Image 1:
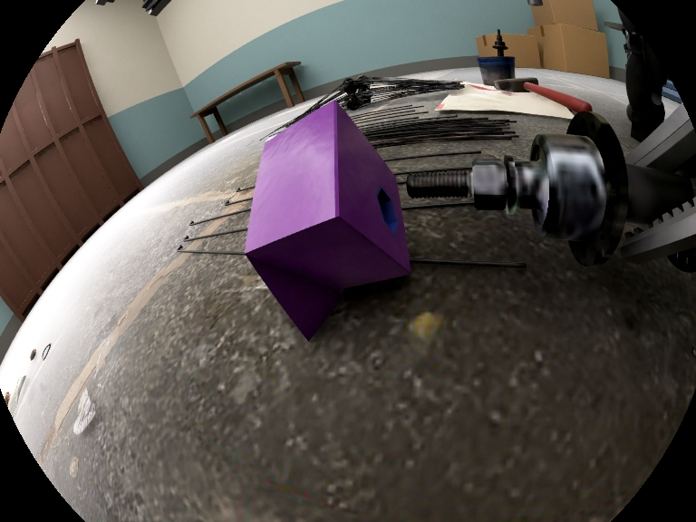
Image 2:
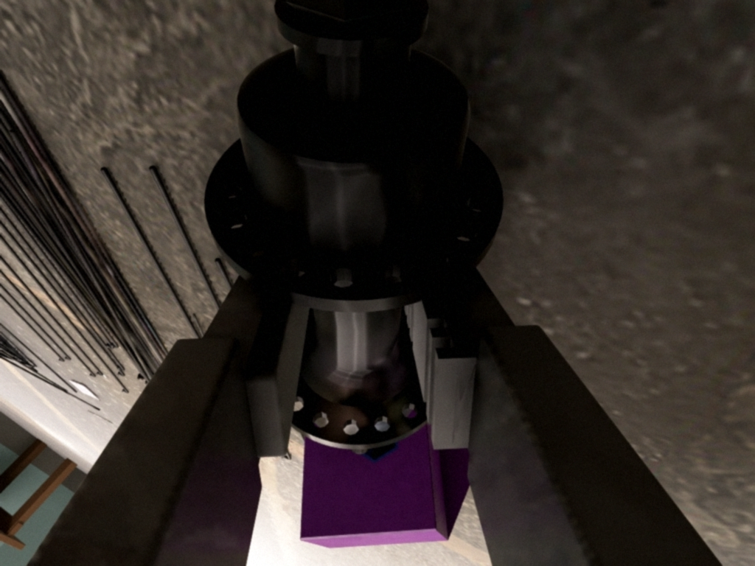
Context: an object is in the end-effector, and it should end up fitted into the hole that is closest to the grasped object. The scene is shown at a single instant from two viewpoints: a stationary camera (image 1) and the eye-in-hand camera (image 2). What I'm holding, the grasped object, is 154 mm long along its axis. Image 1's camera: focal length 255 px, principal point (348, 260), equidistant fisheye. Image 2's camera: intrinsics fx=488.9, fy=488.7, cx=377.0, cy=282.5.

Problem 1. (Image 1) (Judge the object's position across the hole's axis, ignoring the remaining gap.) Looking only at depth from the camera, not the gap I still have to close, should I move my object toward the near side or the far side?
Toward the far side.

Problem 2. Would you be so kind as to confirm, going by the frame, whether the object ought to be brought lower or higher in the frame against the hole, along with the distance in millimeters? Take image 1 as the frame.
Lower, 5 mm

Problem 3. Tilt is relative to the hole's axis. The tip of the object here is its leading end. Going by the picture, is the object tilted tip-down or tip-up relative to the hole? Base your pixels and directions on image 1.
tip-up
